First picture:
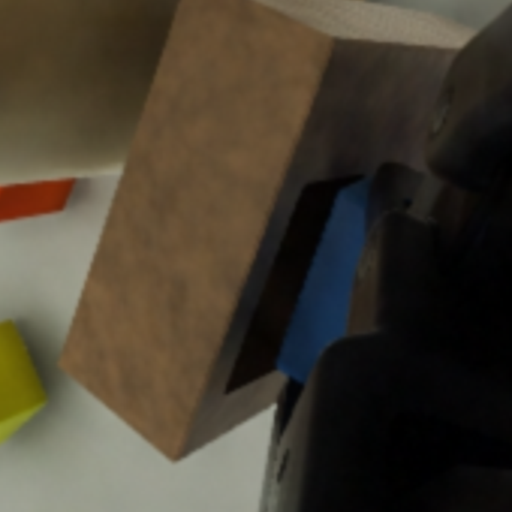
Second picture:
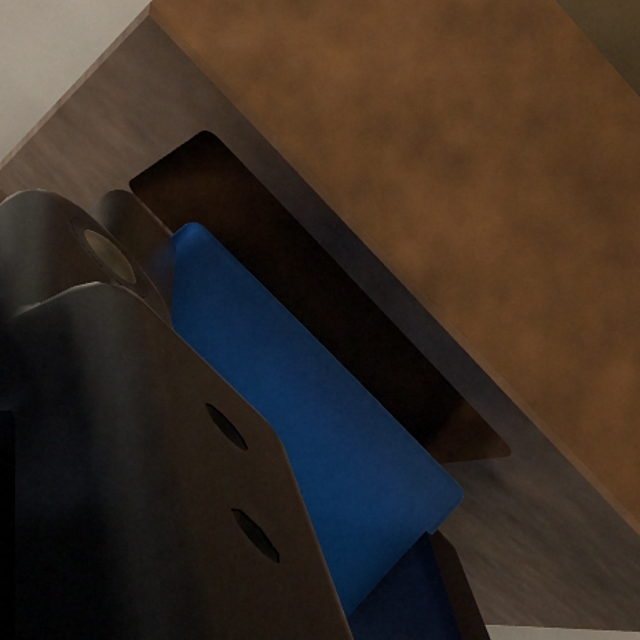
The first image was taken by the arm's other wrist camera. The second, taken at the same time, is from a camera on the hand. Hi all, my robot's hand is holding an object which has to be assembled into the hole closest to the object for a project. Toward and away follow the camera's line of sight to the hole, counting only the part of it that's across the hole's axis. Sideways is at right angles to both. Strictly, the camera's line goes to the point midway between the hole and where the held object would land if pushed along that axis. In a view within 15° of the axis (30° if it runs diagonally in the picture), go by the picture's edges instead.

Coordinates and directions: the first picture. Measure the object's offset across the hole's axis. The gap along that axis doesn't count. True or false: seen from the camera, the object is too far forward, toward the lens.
False

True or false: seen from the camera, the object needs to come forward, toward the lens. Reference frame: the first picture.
True

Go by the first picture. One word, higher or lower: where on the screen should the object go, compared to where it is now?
lower

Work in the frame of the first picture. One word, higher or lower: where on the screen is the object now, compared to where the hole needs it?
higher

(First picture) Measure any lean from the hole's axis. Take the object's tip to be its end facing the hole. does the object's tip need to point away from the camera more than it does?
yes
